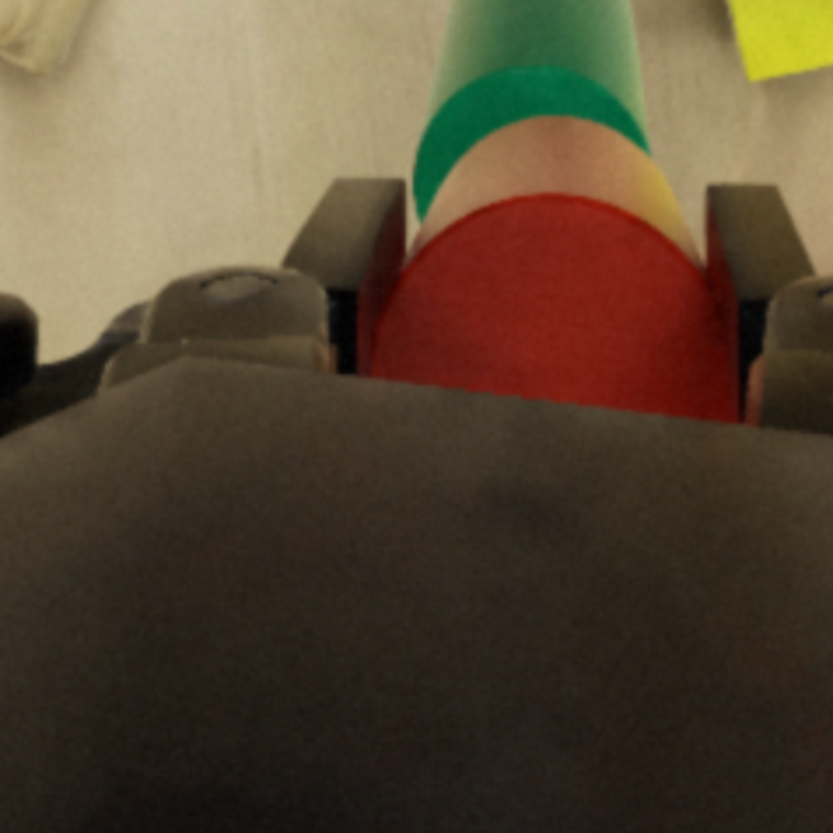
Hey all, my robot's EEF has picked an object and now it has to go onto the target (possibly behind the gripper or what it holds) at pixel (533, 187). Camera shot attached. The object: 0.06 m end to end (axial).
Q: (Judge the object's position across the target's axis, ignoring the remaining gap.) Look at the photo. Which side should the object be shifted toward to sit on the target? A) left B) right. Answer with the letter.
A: A
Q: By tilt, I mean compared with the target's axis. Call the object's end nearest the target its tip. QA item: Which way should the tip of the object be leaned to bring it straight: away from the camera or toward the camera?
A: The tip should be leaned 15° toward the camera.
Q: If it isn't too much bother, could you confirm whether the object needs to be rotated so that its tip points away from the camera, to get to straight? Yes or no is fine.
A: No
